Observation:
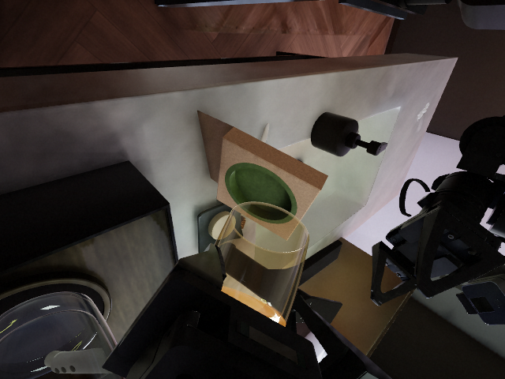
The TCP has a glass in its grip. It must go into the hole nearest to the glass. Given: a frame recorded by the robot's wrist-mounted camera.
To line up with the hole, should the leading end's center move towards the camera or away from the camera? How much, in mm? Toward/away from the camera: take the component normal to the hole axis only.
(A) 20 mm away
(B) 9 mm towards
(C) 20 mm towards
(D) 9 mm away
A

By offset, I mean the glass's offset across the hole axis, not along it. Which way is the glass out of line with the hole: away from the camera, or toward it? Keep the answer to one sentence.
It is out of line toward the camera.

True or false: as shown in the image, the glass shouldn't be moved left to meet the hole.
False

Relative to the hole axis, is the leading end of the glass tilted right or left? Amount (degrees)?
9.0 deg left

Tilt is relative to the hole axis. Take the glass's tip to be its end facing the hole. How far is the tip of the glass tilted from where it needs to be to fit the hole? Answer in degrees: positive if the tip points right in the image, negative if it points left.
-9.0°

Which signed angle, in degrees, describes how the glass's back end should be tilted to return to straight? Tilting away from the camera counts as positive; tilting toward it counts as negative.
+3.2°

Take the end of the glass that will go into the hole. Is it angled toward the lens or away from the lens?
Away from the lens
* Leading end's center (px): (268, 229)
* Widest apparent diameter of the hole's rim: 70 px
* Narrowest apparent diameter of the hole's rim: 41 px
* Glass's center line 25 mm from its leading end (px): (258, 254)
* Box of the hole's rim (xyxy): [229, 167, 291, 220]
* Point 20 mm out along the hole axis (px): (249, 209)
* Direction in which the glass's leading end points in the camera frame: [0.33, -0.70, 0.64]
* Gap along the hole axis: 39 mm
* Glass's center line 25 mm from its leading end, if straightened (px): (254, 252)
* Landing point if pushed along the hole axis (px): (286, 198)
